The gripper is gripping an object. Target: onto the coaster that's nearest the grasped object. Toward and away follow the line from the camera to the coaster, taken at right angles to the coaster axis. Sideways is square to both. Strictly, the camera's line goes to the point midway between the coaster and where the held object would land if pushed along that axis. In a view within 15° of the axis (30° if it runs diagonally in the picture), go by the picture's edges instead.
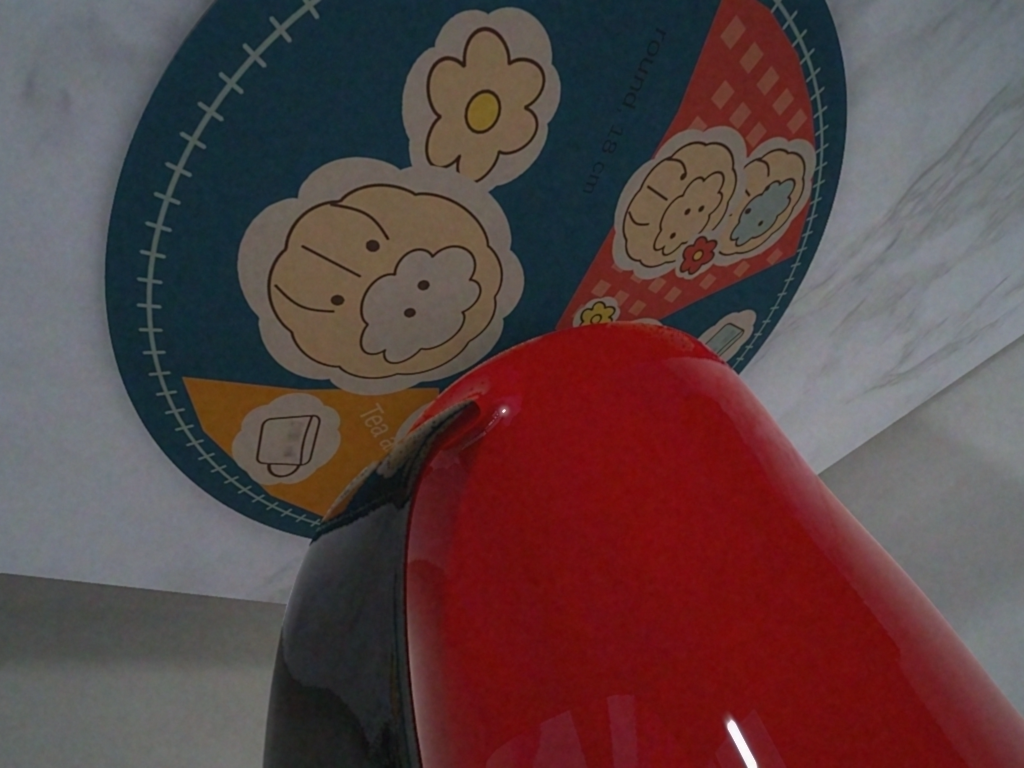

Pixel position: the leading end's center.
x=557, y=443

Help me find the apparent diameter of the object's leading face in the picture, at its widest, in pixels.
334

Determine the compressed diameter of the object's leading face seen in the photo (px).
179

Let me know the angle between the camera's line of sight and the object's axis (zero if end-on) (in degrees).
59

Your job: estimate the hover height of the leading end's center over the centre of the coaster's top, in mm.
26

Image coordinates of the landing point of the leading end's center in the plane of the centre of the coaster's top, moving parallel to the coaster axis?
x=517, y=375

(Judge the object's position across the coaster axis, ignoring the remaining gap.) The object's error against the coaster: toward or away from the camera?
Away

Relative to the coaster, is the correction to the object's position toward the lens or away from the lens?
Toward the lens

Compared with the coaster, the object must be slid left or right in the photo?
Right

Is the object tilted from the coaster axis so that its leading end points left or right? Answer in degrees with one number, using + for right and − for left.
5

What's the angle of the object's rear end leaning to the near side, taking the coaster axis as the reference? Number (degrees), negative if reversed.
-1
